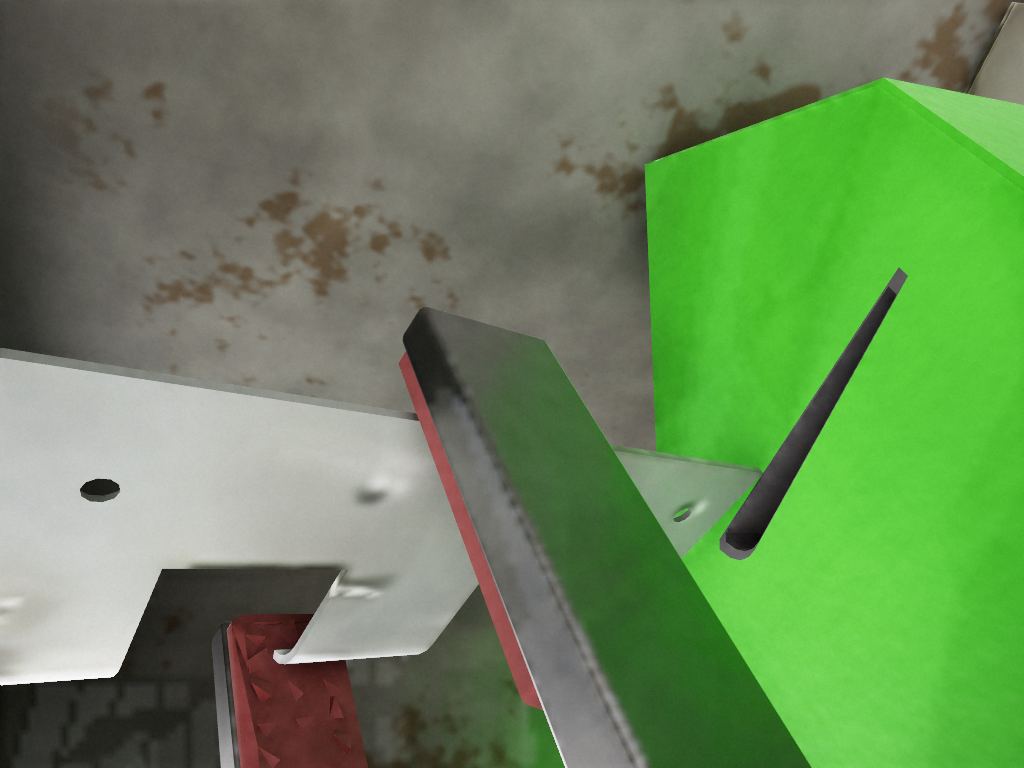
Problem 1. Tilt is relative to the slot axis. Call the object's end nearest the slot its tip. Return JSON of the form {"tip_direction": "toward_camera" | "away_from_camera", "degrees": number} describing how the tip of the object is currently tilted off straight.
{"tip_direction": "away_from_camera", "degrees": 25}
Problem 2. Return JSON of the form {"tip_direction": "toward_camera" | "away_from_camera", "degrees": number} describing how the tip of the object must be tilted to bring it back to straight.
{"tip_direction": "toward_camera", "degrees": 25}
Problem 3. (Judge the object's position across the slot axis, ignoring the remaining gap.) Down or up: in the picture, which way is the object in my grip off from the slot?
down
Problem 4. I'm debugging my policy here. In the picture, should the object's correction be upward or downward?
Upward
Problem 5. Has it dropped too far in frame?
Yes
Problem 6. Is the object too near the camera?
No
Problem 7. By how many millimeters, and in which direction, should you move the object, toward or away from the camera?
24 mm toward the camera
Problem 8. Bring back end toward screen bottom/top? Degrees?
Toward screen bottom, 2°
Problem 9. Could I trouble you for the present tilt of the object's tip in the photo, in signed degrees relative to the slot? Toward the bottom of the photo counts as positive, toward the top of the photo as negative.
+2°
